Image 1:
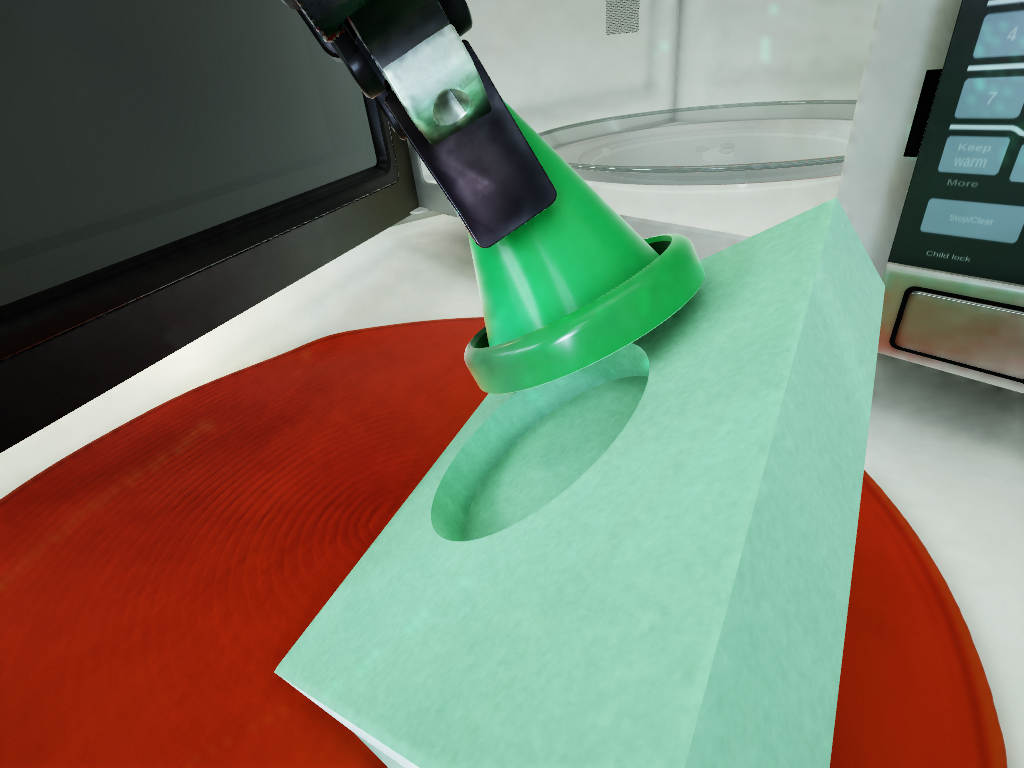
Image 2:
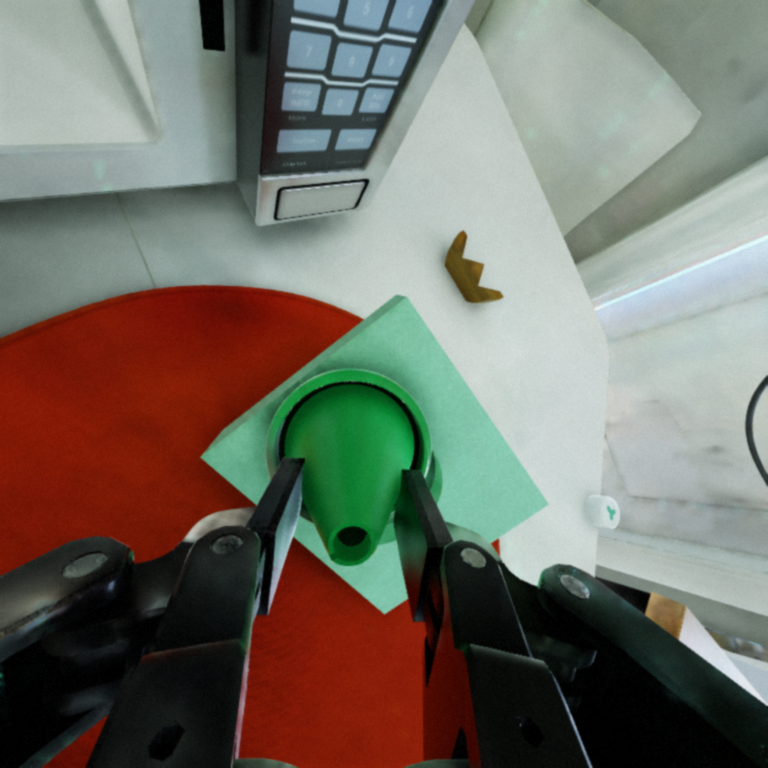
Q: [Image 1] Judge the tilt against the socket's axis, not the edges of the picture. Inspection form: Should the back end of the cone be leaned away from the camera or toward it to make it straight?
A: The back end should be leaned 2° toward the camera.

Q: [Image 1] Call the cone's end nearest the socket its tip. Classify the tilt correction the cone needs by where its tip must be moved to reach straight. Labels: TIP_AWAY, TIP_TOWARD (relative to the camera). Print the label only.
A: TIP_AWAY

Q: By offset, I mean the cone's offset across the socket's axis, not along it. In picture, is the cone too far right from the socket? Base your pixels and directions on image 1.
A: Yes

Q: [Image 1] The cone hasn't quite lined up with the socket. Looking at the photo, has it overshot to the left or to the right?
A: It has overshot to the right.

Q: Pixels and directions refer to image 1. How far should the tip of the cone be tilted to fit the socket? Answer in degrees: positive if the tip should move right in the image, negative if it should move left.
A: +10°

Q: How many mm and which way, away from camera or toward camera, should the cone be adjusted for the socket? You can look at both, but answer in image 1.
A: 14 mm toward the camera.
